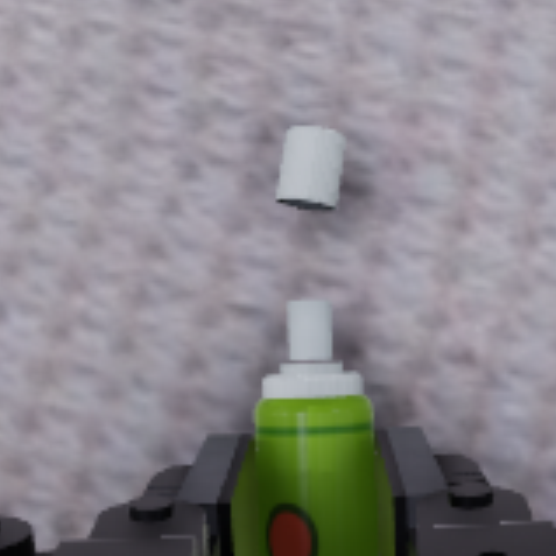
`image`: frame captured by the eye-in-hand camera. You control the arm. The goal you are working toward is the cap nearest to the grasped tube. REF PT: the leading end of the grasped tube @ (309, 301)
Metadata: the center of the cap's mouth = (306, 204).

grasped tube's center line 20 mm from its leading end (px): (314, 434)
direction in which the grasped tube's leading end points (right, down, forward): [-0.04, -0.98, 0.19]
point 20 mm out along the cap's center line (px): (286, 335)
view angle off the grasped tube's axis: 86.8 deg
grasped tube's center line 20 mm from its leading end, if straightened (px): (289, 433)
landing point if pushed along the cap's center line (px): (322, 207)
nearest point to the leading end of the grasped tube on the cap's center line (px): (292, 298)

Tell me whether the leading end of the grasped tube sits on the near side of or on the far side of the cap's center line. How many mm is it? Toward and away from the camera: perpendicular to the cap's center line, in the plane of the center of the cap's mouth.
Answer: Can't tell exactly from this view: somewhere between 3.0 mm to the near side and 11.0 mm to the far side. I'd look again from closer, or from another side.

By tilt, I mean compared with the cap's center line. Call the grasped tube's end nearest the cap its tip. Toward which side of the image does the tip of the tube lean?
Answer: Left

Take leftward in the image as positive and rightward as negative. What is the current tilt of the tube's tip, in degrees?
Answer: 10.6°

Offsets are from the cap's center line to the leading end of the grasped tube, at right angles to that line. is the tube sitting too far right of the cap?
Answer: yes

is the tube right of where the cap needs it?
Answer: yes
